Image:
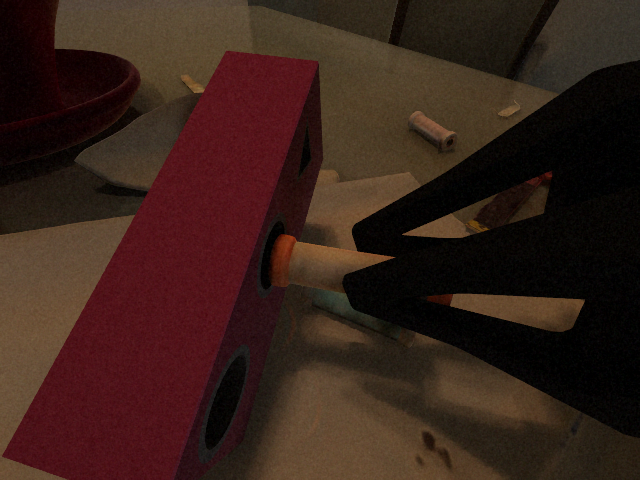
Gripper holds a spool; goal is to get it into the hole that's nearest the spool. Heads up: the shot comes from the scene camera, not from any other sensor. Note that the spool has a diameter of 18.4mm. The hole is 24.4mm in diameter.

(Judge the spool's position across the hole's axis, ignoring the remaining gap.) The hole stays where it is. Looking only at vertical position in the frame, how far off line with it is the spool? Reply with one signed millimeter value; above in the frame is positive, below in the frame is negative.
-1.3 mm
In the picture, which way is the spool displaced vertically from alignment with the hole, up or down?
Down
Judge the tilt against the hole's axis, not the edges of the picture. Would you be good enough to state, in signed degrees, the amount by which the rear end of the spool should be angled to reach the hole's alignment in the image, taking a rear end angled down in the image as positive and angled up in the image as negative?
+2°
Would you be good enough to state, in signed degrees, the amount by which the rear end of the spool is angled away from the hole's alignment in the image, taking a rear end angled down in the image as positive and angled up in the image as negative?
-2°
